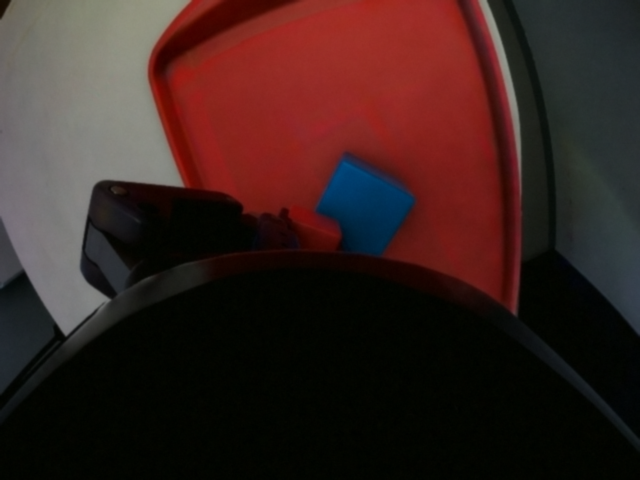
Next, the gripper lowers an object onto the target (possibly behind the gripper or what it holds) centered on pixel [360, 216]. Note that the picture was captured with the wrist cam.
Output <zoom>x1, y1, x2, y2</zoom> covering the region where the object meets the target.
<zoom>140, 60, 440, 360</zoom>
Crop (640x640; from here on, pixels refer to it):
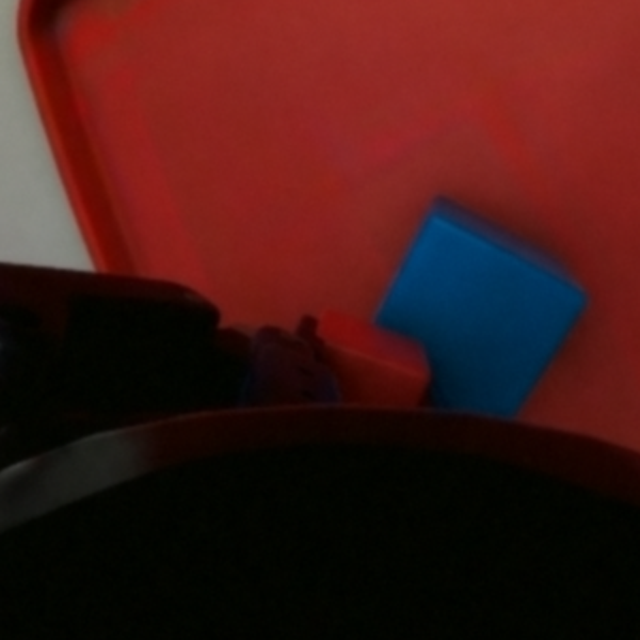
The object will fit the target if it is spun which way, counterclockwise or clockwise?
clockwise
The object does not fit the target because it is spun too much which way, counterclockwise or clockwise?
counterclockwise
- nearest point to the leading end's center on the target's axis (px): [470, 338]
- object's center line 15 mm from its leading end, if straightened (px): [348, 394]
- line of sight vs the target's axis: 20°
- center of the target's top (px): [470, 332]
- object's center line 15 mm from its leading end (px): [355, 389]
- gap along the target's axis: 4.7 mm
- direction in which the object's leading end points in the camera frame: [-0.01, -0.33, 0.94]
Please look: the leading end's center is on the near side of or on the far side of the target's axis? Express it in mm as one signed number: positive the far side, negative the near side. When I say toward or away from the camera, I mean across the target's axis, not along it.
15.8
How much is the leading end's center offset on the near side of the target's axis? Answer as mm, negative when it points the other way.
-15.8
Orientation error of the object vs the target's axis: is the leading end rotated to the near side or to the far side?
far side
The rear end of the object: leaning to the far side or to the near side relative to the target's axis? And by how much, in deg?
6° to the near side
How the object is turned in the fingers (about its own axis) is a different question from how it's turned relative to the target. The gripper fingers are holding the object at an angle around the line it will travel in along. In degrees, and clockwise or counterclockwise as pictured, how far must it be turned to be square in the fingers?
8 degrees, clockwise
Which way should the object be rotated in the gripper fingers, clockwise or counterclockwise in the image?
Clockwise
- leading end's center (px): [357, 371]
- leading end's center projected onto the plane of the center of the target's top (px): [359, 364]
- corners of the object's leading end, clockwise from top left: [325, 306], [424, 341], [387, 432], [292, 399]
